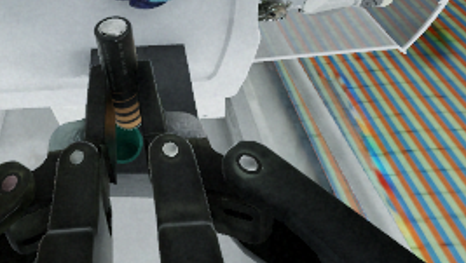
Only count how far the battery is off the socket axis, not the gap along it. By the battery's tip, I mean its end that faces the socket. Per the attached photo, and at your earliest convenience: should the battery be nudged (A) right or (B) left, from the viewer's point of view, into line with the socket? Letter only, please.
B
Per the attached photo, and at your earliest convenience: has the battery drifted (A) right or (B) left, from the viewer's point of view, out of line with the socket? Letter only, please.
A
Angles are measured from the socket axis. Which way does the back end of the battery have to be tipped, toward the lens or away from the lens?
Toward the lens
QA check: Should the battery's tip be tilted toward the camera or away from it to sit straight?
The tip should be tilted 8° away from the camera.
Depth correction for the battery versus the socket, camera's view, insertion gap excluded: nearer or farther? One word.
farther
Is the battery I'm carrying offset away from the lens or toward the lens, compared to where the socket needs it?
It's offset toward the lens.
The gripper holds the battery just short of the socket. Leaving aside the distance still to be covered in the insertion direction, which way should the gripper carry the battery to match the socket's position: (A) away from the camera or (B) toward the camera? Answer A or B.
A
